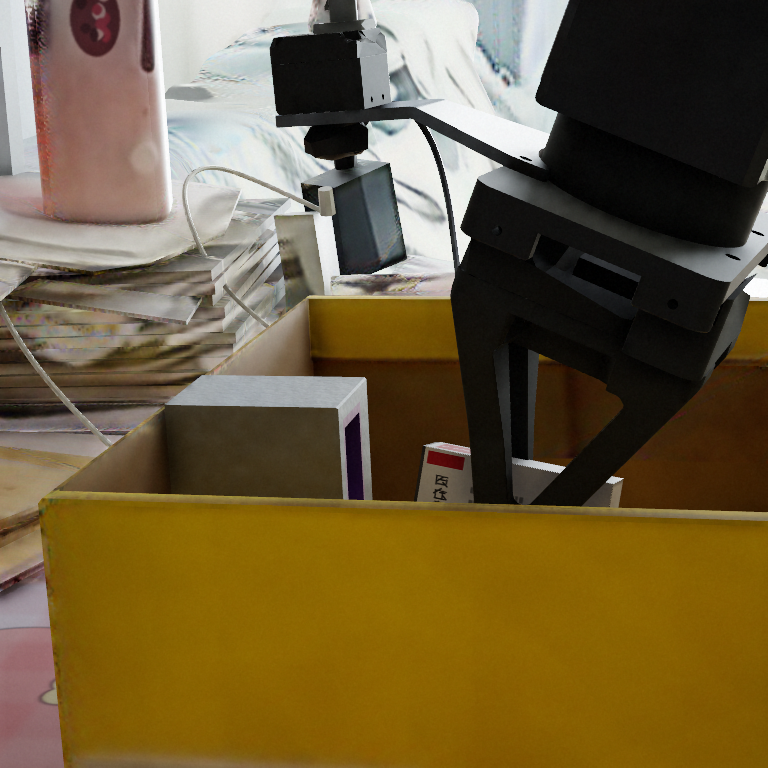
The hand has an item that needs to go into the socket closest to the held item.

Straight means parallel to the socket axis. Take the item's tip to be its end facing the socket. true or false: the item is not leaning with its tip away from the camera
false
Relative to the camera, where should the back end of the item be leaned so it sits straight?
Away from the camera
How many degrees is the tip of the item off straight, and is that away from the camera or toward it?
3°, away from the camera
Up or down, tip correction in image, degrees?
Down 10°
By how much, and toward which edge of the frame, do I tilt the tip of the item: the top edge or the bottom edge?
10° toward the bottom edge
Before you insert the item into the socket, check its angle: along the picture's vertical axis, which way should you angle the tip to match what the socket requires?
Down
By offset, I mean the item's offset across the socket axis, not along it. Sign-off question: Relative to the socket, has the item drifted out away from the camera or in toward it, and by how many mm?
In toward the camera, 5.4 mm
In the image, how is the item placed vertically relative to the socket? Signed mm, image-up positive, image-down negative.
-5.5 mm
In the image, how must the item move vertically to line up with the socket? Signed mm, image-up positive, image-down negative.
+5.5 mm
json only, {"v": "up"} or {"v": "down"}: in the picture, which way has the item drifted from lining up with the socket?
{"v": "down"}
